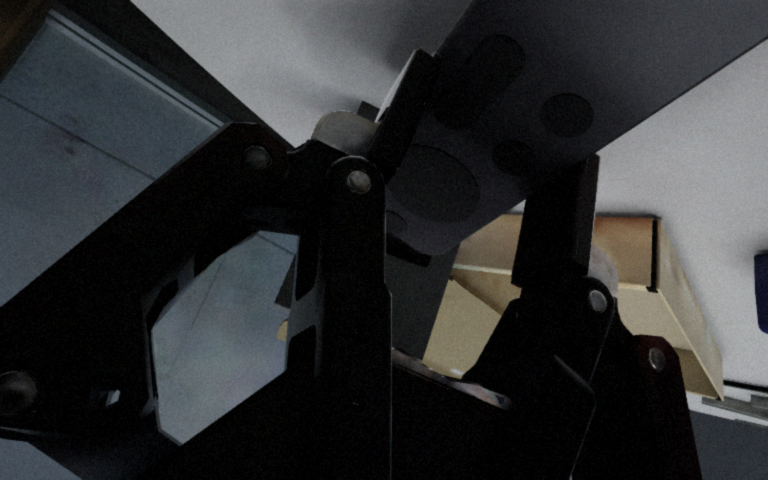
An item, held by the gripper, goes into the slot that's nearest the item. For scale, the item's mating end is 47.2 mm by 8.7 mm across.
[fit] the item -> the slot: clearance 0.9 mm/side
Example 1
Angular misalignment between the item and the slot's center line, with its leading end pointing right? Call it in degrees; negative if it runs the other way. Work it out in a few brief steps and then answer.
Leading end at [389, 222]
50 mm back along its center line: [455, 157]
If it were straight, that would be at [431, 179]
The difference has a component of 27.4 px right
At about 3.12 px/mm, that's 27.4 / 3.12 = 8.8 mm
Its rear end leans asin(8.8 / 50) = 10° that way, so its leading end points left
So: -10

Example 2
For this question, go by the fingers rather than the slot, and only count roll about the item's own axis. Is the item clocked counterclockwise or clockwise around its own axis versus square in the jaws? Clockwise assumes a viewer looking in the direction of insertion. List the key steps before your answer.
Across its leading end, its midline runs from [350, 194] to [426, 249]
Square in the fingers, that would run from [346, 201] to [429, 242]
So it's rolled about 11° clockwise
So: Clockwise

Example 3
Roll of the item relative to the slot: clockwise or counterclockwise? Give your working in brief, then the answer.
Across its leading end, its midline runs from [350, 194] to [426, 249]
Matched to the slot, that would run from [346, 201] to [429, 242]
So it's rolled about 11° clockwise
So: Clockwise

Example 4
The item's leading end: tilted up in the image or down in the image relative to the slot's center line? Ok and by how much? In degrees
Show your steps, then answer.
Leading end at [389, 222]
50 mm back along its center line: [455, 157]
If it were straight, that would be at [431, 179]
The difference has a component of 26.6 px up in the image
At about 3.11 px/mm, that's 26.6 / 3.11 = 8.6 mm
Its rear end leans asin(8.6 / 50) = 10° that way, so its leading end points down in the image
So: Down, 10 degrees

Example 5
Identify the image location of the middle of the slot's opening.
[384, 240]

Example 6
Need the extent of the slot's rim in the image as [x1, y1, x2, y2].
[335, 213, 431, 266]

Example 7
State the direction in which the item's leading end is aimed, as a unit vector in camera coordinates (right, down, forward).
[-0.40, 0.37, 0.84]

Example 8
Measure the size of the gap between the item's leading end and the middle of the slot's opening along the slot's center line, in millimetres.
33.6 mm

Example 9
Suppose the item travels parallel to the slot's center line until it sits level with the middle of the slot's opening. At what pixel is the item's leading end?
[371, 240]

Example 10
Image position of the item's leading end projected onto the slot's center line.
[404, 222]
